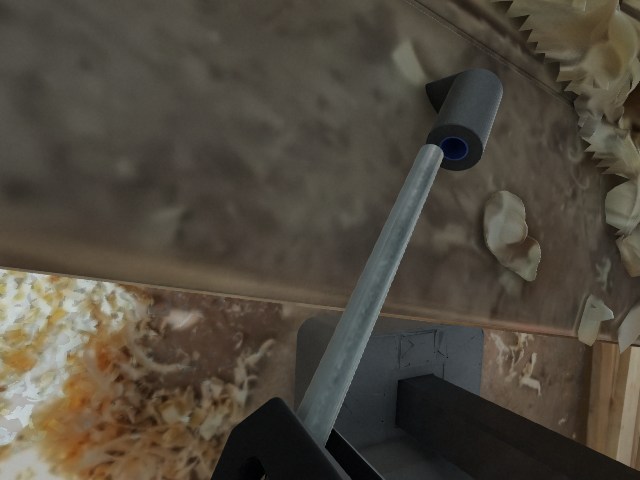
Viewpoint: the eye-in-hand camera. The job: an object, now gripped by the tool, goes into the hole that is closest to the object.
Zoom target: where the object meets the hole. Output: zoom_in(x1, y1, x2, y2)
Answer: zoom_in(350, 80, 520, 250)
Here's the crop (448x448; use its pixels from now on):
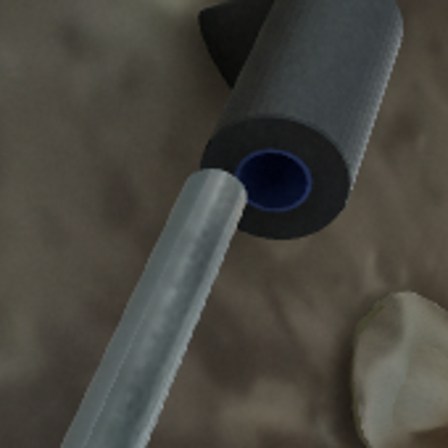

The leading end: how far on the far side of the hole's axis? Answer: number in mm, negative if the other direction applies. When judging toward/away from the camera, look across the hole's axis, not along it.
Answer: -5.1

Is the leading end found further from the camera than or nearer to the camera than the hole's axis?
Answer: nearer

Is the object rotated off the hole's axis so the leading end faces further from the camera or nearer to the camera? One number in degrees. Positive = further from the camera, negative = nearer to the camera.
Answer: -1

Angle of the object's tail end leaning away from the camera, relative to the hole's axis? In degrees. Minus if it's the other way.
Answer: 1

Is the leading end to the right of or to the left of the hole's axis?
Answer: left

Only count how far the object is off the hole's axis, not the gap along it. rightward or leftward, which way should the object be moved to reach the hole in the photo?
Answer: rightward

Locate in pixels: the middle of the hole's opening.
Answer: [272, 181]

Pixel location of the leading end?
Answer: [216, 191]

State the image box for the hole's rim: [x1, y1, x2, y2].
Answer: [238, 153, 307, 208]

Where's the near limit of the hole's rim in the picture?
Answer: [284, 154]

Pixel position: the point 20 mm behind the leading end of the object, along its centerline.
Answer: [172, 289]

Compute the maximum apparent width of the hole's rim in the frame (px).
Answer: 69

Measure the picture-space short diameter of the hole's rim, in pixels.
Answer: 55

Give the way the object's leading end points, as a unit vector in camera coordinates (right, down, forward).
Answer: [0.41, -0.72, 0.56]

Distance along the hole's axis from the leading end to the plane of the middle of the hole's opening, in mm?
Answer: 12.5 mm

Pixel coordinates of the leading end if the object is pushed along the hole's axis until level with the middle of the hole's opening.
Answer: [240, 137]

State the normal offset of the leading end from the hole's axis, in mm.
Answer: 8.2
